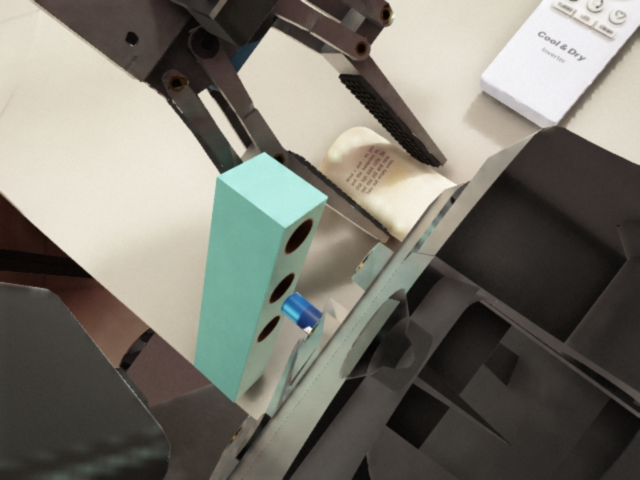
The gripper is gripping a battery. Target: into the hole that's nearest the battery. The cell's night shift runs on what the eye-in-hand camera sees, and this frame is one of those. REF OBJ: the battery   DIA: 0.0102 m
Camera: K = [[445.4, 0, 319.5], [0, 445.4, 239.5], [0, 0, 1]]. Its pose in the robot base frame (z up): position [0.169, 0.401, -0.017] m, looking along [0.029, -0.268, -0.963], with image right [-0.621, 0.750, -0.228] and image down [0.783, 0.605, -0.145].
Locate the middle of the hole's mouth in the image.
(282, 288)
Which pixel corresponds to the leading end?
(288, 301)
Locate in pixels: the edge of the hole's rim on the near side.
(278, 284)
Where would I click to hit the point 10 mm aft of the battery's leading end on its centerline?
(306, 316)
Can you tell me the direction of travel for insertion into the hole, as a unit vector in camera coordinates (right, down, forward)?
[-0.77, -0.57, 0.27]
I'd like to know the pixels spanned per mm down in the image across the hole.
2.3
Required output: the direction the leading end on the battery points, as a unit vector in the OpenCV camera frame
[-0.75, -0.56, 0.35]
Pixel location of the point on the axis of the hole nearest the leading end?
(295, 299)
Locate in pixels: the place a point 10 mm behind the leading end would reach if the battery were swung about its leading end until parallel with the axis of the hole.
(307, 316)
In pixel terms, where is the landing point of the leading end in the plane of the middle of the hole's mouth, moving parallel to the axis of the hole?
(274, 290)
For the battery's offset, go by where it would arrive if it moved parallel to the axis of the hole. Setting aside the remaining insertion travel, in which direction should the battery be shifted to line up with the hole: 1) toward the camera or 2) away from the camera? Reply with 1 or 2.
2
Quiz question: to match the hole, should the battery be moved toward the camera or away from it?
Away from it
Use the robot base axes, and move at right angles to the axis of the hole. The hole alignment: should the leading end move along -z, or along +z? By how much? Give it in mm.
7.5 mm -z
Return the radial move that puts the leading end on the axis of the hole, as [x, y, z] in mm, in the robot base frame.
[-1.3, -0.1, -7.5]
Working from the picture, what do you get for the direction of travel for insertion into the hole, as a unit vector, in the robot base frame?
[0.04, -1.00, 0.00]
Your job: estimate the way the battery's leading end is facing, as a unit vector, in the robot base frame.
[0.04, -1.00, -0.08]
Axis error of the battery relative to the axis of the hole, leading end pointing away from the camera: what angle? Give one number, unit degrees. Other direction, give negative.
4.6
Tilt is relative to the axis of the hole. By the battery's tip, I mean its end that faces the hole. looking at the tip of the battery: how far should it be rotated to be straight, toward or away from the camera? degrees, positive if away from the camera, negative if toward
-4.6°
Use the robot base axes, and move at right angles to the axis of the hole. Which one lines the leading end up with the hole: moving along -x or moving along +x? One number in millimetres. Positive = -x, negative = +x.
1.3
